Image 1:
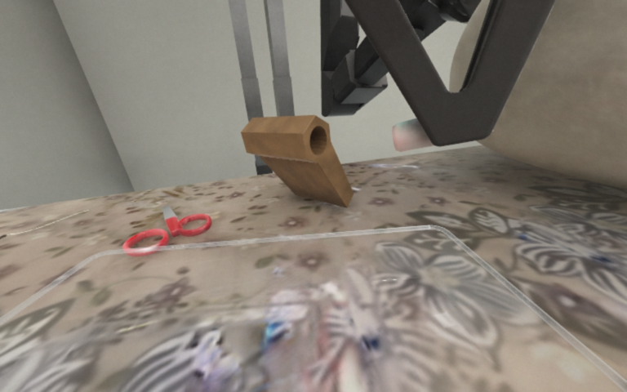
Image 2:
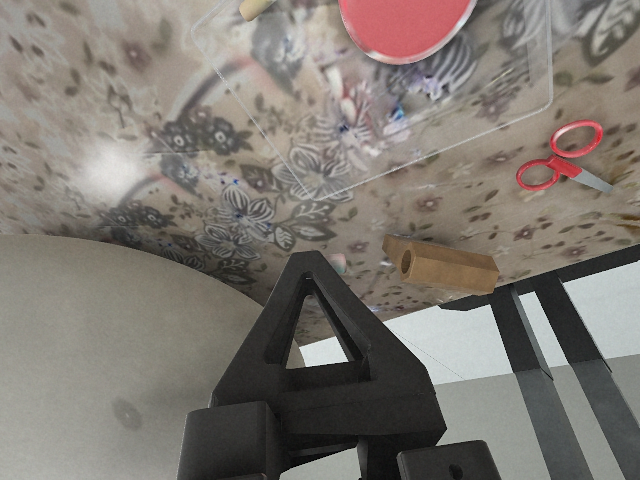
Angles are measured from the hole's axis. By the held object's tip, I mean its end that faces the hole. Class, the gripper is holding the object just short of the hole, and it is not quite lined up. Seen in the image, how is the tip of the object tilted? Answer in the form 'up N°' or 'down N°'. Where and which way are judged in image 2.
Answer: up 17°

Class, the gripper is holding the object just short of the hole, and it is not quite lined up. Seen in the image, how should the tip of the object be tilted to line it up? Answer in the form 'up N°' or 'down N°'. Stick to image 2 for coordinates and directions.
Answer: down 17°

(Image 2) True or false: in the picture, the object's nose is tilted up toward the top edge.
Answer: True

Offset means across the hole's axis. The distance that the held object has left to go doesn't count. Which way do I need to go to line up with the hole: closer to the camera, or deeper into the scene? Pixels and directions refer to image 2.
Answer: Closer to the camera.

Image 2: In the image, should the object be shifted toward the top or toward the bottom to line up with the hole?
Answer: Toward the top

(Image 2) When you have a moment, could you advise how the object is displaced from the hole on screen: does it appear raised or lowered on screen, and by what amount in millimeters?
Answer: Lowered, 6.5 mm
